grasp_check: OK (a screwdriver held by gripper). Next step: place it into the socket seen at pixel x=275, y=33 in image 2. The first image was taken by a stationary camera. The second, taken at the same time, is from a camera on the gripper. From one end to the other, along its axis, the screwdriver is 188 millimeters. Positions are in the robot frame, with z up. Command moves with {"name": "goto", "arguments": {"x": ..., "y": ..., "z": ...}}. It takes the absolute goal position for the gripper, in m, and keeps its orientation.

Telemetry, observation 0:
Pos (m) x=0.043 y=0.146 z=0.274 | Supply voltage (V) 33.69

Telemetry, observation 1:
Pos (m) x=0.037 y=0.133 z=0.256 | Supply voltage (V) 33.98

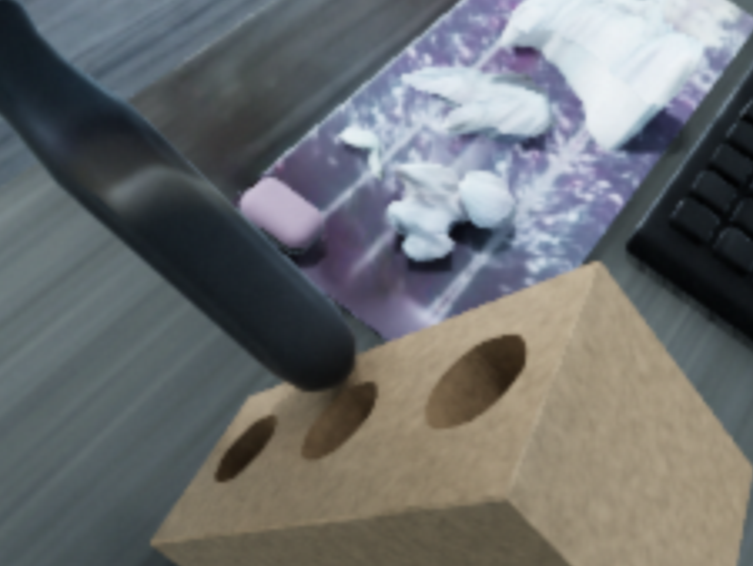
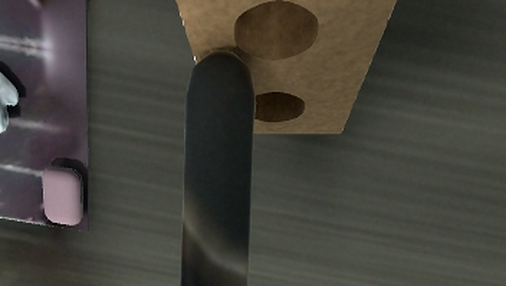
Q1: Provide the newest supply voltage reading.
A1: 33.98 V
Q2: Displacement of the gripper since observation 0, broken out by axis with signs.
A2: x=-0.006 y=-0.013 z=-0.018
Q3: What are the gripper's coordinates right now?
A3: x=0.037 y=0.133 z=0.256
